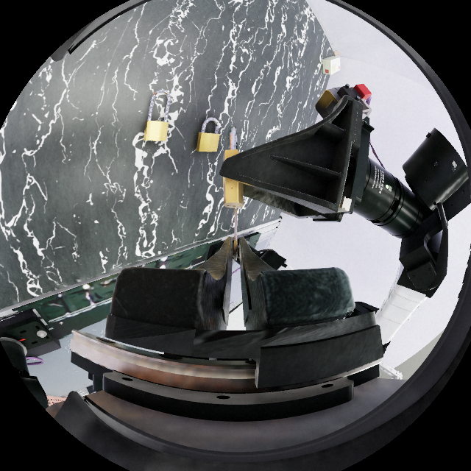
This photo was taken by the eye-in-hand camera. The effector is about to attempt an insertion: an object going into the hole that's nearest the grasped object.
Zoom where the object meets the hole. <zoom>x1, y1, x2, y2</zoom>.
<zoom>190, 190, 290, 290</zoom>
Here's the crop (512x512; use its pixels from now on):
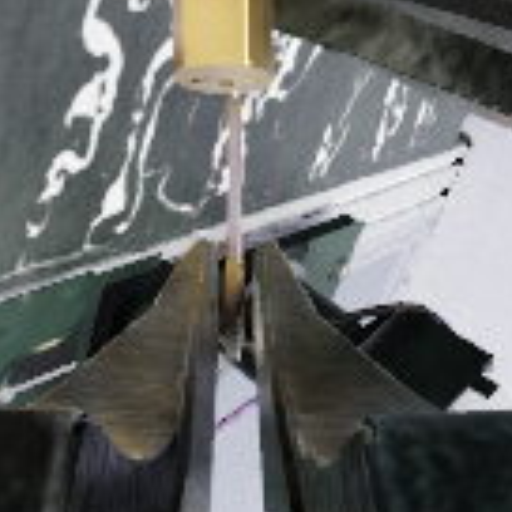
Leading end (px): (234, 96)
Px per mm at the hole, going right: 6.3
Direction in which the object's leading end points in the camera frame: [0.00, -1.00, -0.02]
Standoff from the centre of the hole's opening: 2.1 mm
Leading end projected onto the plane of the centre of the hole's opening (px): (234, 83)
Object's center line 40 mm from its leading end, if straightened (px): (238, 344)
